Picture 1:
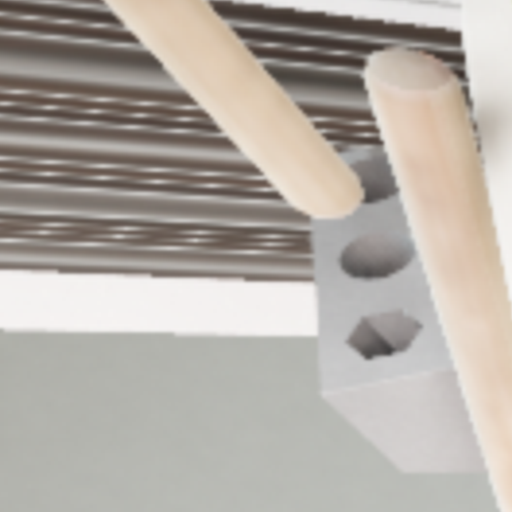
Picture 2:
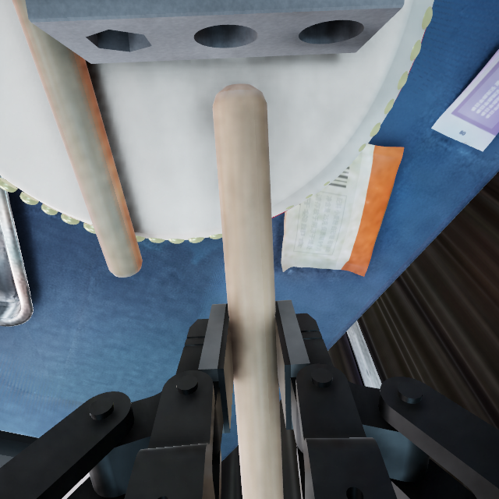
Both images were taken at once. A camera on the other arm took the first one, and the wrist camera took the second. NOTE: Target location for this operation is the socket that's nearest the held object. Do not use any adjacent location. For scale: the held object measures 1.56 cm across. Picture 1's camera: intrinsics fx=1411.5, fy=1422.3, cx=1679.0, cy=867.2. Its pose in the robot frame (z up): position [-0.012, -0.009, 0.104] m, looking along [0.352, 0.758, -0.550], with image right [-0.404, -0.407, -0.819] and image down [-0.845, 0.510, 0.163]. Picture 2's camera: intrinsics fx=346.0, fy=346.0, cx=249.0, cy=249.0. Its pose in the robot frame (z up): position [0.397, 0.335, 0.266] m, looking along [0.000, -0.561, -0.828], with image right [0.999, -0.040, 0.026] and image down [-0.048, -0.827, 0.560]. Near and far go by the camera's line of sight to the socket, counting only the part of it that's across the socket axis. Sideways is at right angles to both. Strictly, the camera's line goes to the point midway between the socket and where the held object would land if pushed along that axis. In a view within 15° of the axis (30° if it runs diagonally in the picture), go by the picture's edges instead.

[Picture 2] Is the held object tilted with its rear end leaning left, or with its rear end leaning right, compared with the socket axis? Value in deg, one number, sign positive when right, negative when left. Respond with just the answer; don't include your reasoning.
1
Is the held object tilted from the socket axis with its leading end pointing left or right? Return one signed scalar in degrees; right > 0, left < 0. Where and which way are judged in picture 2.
-1
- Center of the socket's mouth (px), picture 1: (377,255)
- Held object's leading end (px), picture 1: (339,206)
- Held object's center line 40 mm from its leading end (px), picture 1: (207,58)
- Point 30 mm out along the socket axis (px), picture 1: (287,154)
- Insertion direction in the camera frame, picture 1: [-0.09, 0.42, 0.90]
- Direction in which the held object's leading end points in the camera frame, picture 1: [-0.09, 0.43, 0.90]
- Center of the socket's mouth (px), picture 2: (226,37)
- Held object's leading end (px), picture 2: (238,86)
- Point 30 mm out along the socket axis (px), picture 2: (232,150)
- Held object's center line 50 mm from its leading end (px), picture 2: (248,257)
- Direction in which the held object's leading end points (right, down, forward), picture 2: [-0.06, -0.97, -0.24]
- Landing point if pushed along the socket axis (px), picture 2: (236,36)
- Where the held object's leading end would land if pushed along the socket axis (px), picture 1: (376,247)
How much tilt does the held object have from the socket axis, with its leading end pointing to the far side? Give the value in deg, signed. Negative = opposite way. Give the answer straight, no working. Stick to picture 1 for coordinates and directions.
-1
